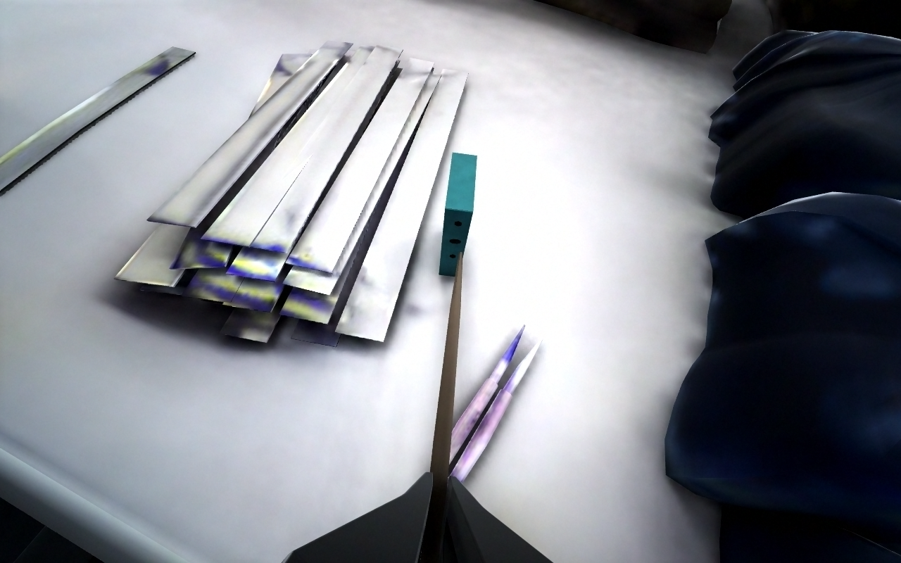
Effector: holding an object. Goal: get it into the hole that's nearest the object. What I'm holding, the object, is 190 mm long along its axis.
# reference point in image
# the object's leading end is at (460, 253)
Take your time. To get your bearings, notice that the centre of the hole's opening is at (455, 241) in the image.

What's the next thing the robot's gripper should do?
Move the object 4.0 mm left and 3.5 mm farther from the camera. Then slide it straight in.
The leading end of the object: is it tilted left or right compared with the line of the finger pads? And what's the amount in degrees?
left, 4°
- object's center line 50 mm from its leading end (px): (452, 337)
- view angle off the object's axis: 56°
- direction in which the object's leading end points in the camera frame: [0.10, -0.88, 0.47]
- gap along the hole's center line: 10.7 mm
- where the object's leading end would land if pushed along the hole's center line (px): (462, 238)
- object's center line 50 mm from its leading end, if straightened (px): (453, 337)
